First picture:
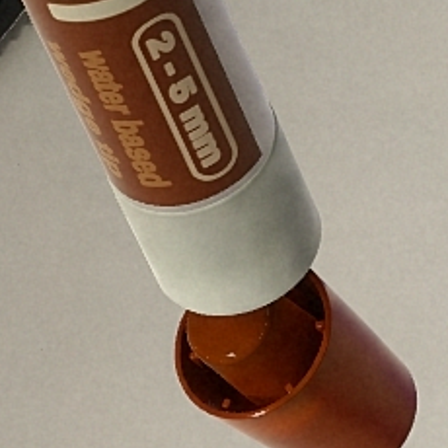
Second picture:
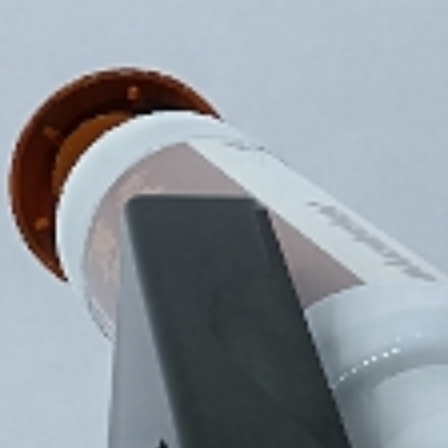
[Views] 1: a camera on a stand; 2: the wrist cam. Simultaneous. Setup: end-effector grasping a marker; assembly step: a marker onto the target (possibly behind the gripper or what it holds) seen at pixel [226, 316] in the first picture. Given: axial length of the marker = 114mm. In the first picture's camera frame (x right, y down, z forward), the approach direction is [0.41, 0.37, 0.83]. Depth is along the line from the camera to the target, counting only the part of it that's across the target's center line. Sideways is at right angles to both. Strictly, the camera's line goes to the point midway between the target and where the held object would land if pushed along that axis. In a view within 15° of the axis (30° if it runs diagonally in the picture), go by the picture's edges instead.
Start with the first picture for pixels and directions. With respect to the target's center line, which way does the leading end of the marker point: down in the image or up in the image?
down
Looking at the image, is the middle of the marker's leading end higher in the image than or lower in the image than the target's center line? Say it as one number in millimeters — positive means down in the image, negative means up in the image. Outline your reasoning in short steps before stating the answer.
Leading end at (238, 247), target at (226, 316)
Gap along the axis ≈ 4.3 mm
Pushed straight on, it lands at (259, 263)
Its miss has a component of 61.7 px up in the image
Scale that way ≈ 9.93 px/mm
Offset = 61.7 / 9.93 = 6.2 mm
Answer: -6.2
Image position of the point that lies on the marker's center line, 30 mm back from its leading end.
(149, 53)
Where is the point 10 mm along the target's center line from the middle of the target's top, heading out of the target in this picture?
(177, 279)
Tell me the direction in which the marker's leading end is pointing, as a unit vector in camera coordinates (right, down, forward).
[0.23, 0.61, 0.76]
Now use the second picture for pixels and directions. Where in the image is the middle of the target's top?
(117, 176)
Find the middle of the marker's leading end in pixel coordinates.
(172, 226)
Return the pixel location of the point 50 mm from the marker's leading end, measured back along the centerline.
(288, 342)
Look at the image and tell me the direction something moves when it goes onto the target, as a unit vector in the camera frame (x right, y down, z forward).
[0.17, 0.05, 0.98]
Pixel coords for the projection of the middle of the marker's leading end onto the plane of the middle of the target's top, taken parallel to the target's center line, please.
(177, 231)
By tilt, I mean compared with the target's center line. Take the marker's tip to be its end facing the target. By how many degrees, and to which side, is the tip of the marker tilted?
13° to the left
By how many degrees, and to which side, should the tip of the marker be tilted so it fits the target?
13° to the right
